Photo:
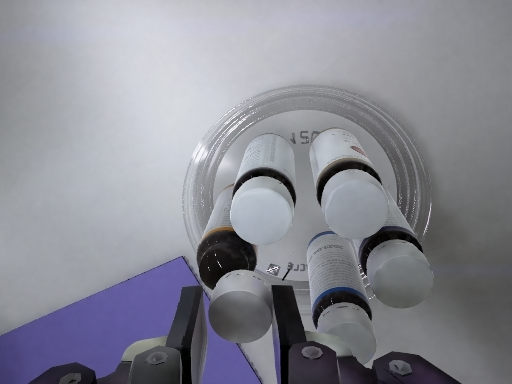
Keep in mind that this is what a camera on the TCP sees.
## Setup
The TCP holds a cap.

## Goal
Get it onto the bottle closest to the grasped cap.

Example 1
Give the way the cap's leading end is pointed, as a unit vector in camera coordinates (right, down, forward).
[0.05, -0.36, 0.93]
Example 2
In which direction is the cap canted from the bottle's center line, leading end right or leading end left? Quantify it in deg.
Left, 1°
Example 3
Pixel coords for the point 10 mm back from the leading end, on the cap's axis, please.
(240, 311)
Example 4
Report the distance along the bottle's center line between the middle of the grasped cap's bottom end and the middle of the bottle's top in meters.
0.0087 m
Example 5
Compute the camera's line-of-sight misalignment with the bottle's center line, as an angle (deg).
31°
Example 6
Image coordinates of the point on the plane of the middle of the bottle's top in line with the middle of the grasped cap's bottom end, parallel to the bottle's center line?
(245, 281)
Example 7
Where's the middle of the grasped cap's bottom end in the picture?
(243, 294)
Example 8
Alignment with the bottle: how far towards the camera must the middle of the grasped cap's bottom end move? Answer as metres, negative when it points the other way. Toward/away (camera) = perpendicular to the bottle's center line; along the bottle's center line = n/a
+0.0021
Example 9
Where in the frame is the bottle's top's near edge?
(227, 250)
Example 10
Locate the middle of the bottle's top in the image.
(223, 271)
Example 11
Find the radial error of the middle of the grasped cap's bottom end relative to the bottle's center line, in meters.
0.0091 m
